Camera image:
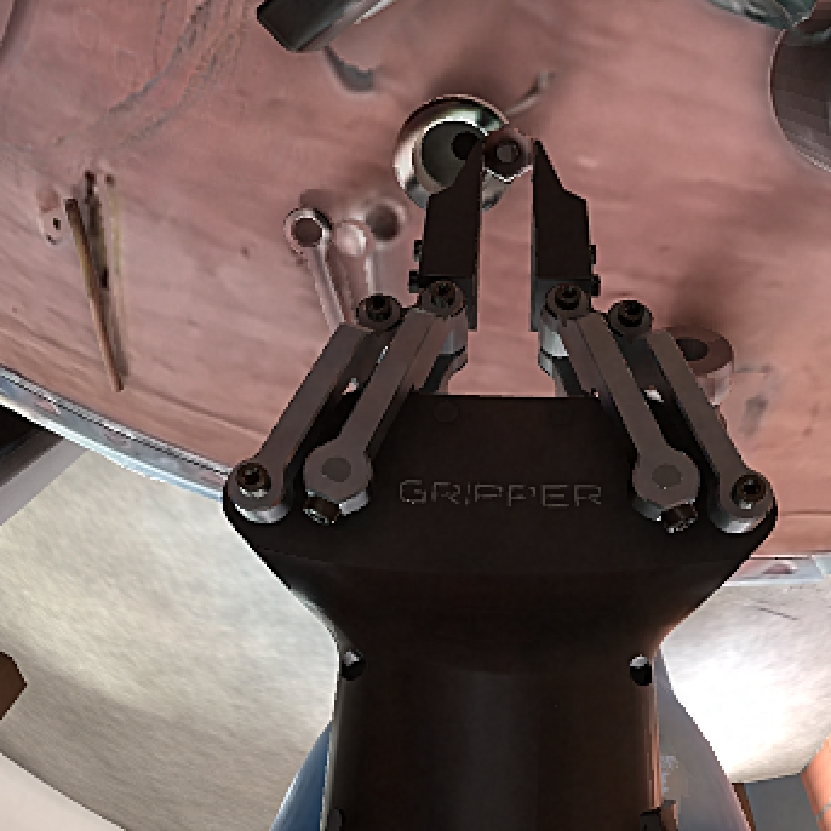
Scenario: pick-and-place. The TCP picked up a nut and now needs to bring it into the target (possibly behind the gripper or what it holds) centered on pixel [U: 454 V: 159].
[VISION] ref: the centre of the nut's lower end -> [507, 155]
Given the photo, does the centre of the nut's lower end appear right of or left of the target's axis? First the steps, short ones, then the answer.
Leading end at [507, 155], target at [454, 159]
Gap along the axis ≈ 5.4 mm
Pushed straight in, it lands at [507, 152]
Its miss has a component of 53.1 px right
Scale that way ≈ 3.32 px/mm
Offset = 53.1 / 3.32 = 16.0 mm
Answer: Right
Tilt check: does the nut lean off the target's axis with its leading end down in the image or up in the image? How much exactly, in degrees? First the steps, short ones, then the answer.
Leading end at [507, 155]
10 mm back along its center line: [507, 151]
If it were straight, that would be at [506, 161]
The difference has a component of 10.0 px up in the image
At about 3.54 px/mm, that's 10.0 / 3.54 = 2.8 mm
Its rear end leans asin(2.8 / 10) = 16° that way, so its leading end points down in the image
Answer: 16 deg down
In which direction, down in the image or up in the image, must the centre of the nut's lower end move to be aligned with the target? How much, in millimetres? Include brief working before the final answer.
Leading end at [507, 155], target at [454, 159]
Gap along the axis ≈ 5.4 mm
Pushed straight in, it lands at [507, 152]
Its miss has a component of 8.1 px up in the image
Scale that way ≈ 3.26 px/mm
Offset = 8.1 / 3.26 = 2.5 mm
Answer: 2.5 mm down
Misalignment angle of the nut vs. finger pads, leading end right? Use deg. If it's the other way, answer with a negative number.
0
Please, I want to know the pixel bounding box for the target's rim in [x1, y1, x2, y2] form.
[413, 118, 496, 200]
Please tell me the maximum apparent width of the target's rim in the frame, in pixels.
84
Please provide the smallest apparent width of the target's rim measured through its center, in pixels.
81
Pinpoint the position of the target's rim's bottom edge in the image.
[454, 200]
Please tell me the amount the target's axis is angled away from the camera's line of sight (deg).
12
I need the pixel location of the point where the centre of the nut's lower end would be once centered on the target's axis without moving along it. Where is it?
[452, 163]
